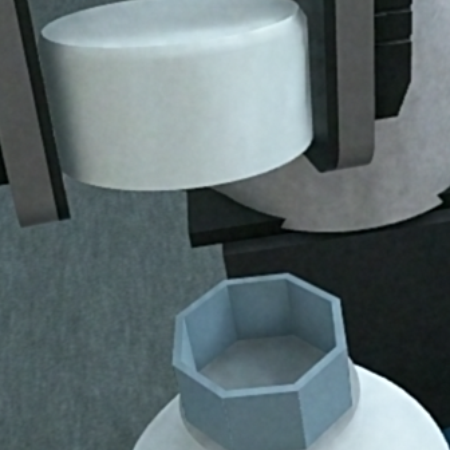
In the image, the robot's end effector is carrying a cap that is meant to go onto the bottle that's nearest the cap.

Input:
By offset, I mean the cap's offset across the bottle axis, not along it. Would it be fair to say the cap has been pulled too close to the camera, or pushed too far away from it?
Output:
pulled
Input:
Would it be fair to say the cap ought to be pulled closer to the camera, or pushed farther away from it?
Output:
pushed
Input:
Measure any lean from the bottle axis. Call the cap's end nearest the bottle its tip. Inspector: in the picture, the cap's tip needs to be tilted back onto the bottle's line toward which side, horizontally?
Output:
Right
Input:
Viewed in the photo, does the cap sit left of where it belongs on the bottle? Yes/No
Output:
Yes
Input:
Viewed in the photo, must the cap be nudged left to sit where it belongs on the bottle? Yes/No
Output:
No
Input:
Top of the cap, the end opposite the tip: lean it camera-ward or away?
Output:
Camera-ward
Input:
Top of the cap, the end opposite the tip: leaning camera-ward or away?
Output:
Away
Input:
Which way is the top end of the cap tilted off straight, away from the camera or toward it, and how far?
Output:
Away from the camera, 11 degrees
